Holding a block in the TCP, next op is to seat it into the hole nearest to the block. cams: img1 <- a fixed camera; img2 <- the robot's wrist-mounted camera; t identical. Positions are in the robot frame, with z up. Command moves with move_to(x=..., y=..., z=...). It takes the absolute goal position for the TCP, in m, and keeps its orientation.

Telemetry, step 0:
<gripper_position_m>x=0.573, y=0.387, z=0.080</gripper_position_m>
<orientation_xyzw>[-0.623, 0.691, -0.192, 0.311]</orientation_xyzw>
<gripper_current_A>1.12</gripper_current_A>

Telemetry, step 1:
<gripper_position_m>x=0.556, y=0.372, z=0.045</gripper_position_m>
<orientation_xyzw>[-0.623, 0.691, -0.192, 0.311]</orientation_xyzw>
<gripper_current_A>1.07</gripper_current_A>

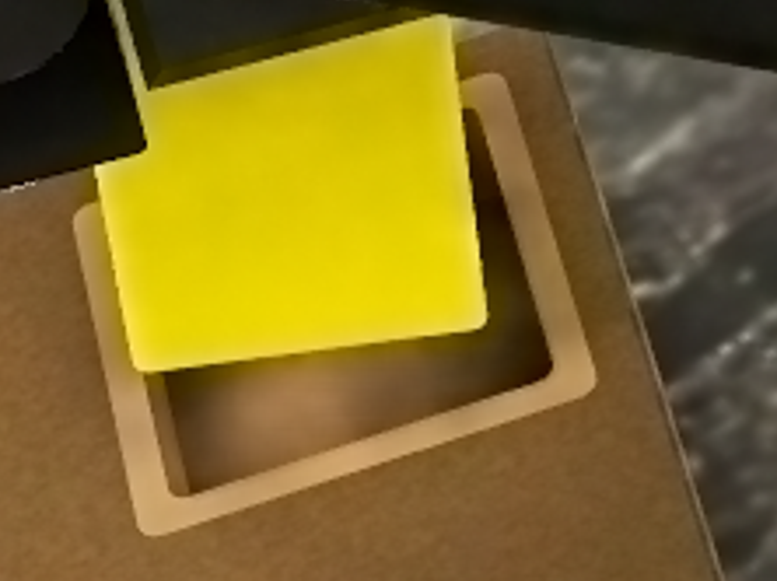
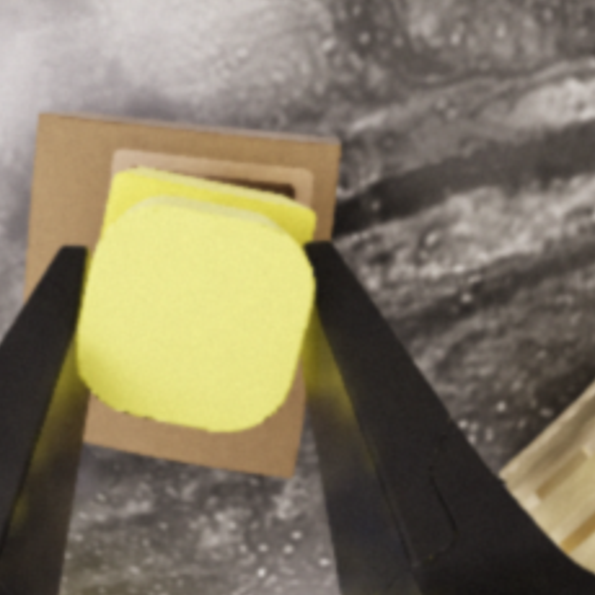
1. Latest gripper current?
1.07 A
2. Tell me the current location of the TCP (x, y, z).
x=0.556, y=0.372, z=0.045
